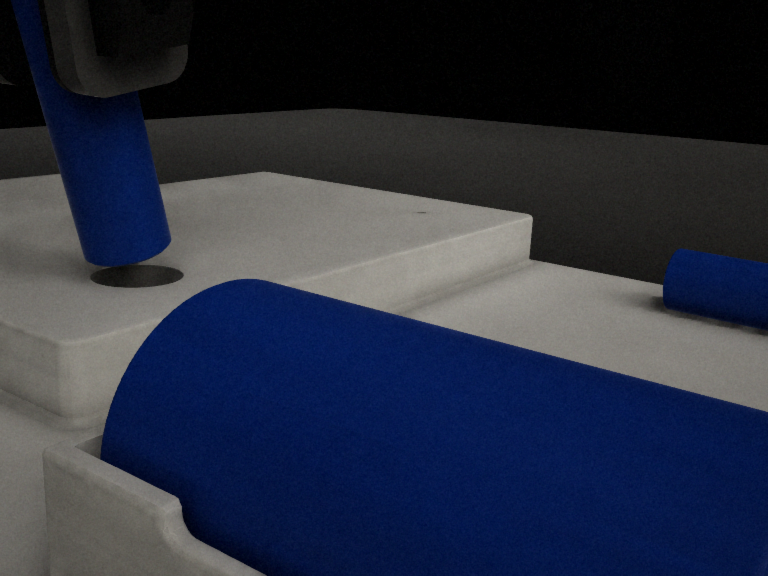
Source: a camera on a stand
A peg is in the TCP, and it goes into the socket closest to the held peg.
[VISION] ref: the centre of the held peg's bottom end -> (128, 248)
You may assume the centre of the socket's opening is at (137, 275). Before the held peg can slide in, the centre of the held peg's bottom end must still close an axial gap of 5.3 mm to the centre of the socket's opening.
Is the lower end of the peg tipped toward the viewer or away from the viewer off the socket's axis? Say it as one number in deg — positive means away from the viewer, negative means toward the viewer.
9.5
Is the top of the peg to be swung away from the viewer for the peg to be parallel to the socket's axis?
Yes
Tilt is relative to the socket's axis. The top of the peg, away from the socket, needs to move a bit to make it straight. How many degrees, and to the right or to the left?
11.0° to the right
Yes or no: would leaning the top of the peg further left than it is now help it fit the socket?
no
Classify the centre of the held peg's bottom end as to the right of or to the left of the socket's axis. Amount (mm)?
1 mm left
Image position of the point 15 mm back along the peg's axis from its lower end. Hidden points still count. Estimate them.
(109, 172)
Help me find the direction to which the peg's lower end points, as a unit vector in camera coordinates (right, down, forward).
[0.10, 0.88, 0.46]
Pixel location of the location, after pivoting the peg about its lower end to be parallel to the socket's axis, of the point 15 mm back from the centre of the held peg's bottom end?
(125, 168)
